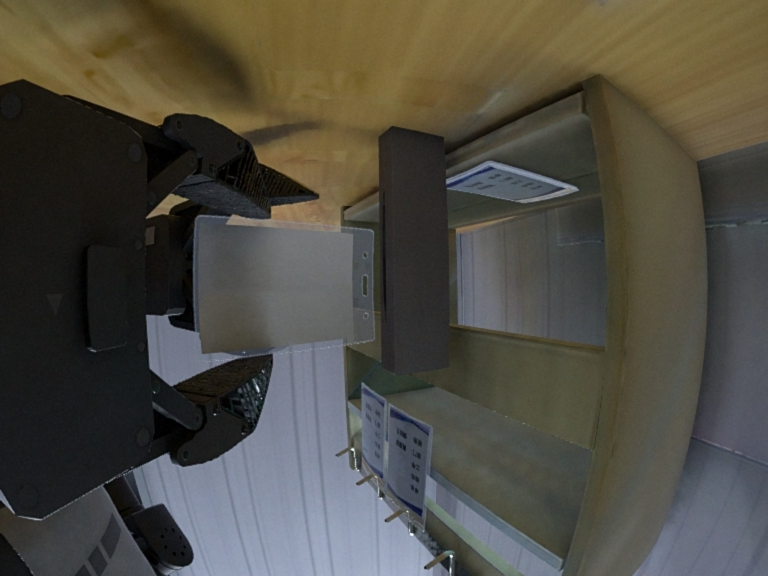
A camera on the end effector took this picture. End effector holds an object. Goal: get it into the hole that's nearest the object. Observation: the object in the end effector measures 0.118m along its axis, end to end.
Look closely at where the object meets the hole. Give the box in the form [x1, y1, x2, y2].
[120, 130, 440, 450]
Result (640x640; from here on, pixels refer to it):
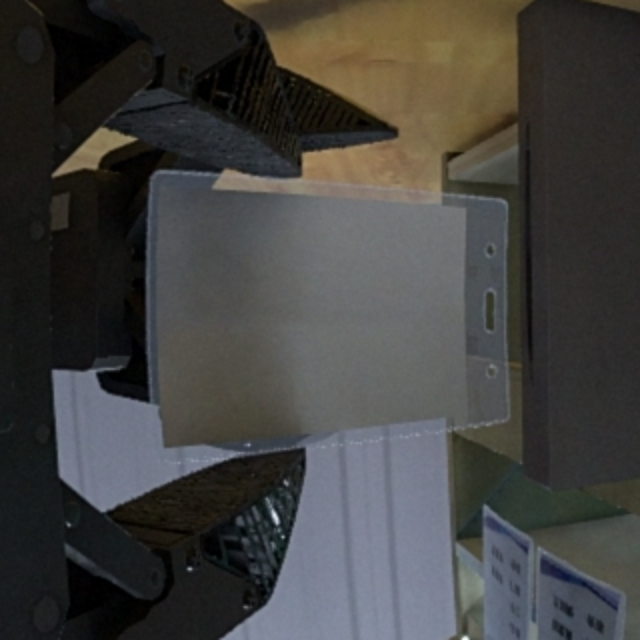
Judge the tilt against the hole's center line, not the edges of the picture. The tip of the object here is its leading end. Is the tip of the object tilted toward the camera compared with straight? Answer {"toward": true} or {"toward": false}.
{"toward": false}
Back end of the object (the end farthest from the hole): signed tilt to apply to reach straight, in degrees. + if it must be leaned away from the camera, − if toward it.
16°
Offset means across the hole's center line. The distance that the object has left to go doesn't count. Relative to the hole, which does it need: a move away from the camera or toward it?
away
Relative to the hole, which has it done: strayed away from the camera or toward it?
toward
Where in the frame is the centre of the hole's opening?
(528, 252)
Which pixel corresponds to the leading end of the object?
(507, 310)
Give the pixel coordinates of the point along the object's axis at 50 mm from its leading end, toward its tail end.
(376, 313)
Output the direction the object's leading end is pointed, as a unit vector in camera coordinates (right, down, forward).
[0.75, -0.02, 0.66]
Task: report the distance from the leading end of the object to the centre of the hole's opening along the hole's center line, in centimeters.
0.88 cm
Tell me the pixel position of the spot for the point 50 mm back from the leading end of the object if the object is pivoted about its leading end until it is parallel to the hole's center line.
(360, 313)
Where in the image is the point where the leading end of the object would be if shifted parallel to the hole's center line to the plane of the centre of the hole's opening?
(531, 310)
